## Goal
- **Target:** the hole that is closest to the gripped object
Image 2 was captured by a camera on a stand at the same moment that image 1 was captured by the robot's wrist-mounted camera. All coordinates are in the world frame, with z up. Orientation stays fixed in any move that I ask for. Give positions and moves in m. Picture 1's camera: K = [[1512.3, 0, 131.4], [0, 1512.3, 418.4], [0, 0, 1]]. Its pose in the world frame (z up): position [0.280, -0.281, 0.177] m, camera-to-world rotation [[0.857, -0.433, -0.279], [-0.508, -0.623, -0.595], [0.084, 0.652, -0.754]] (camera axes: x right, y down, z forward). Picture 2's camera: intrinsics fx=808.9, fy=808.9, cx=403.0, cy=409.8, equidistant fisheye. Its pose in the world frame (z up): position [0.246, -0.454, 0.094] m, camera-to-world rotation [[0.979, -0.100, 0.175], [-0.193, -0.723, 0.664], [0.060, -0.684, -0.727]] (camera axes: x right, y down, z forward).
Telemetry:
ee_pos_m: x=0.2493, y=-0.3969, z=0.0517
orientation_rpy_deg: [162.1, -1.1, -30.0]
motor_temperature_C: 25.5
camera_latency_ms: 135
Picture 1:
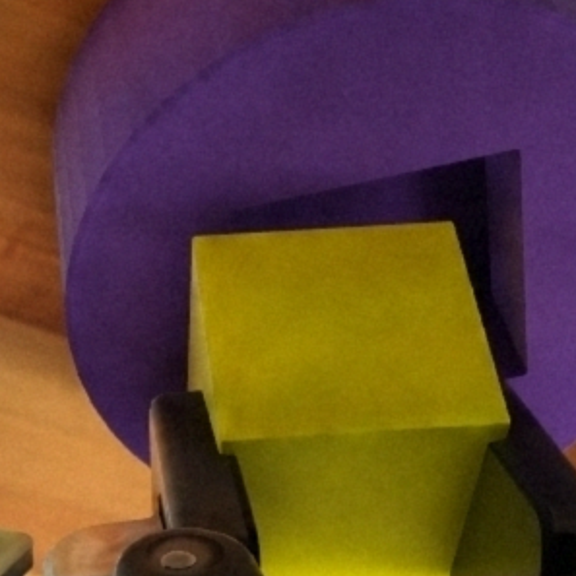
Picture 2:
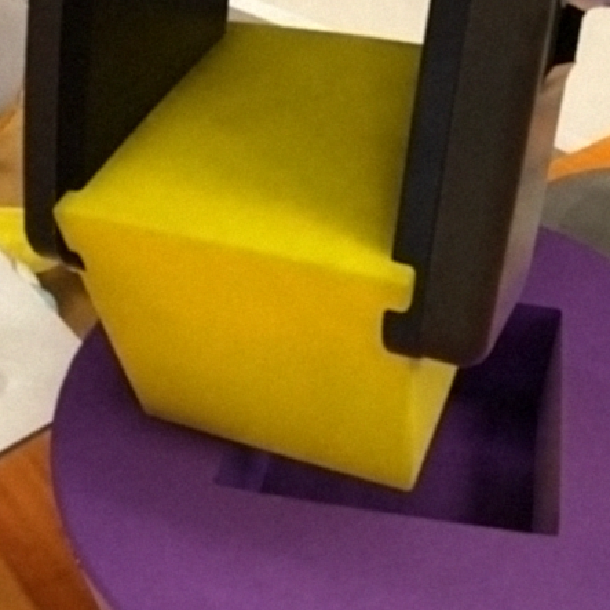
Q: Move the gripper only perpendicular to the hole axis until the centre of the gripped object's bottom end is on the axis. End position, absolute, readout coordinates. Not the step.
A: x=0.2576, y=-0.4018, z=0.0517
